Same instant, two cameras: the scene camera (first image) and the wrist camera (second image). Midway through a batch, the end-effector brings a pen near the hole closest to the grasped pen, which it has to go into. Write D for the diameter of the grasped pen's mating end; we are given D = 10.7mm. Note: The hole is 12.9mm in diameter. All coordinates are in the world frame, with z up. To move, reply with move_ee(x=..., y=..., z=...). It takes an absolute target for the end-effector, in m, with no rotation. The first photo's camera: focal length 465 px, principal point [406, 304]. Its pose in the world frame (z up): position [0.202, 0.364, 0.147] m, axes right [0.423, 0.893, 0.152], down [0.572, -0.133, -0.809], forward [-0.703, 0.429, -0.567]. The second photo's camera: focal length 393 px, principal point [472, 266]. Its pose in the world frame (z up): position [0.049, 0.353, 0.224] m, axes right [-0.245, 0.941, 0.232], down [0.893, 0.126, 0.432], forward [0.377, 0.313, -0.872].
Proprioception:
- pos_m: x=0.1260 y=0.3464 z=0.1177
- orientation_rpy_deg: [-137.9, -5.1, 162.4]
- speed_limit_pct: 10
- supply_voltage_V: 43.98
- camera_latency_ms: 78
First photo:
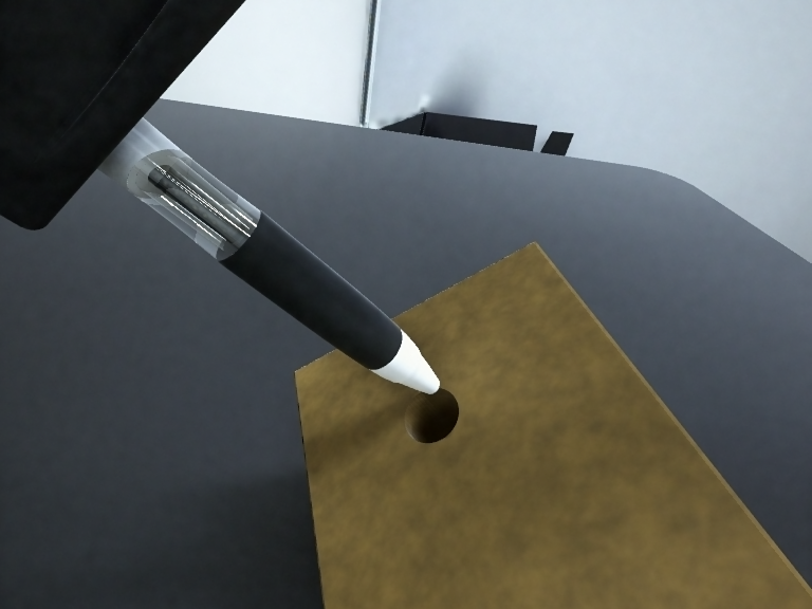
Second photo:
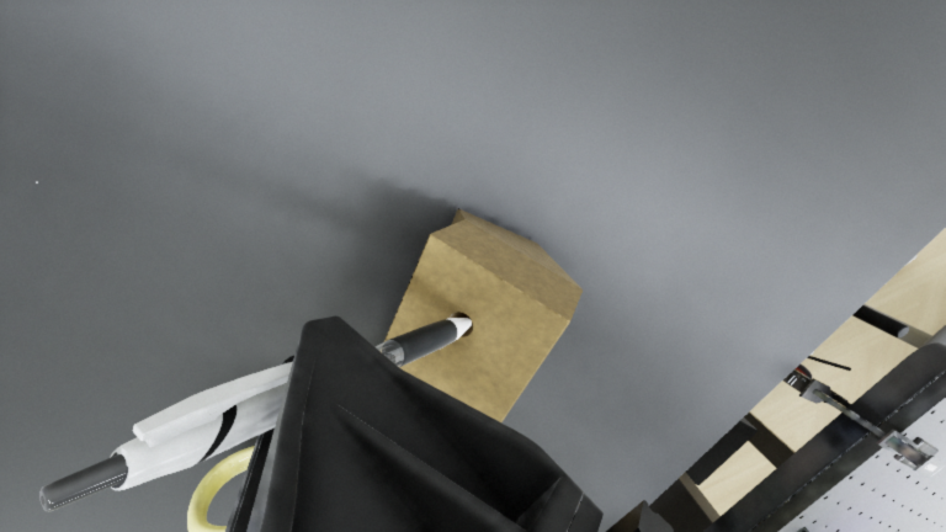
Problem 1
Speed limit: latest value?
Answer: 10%
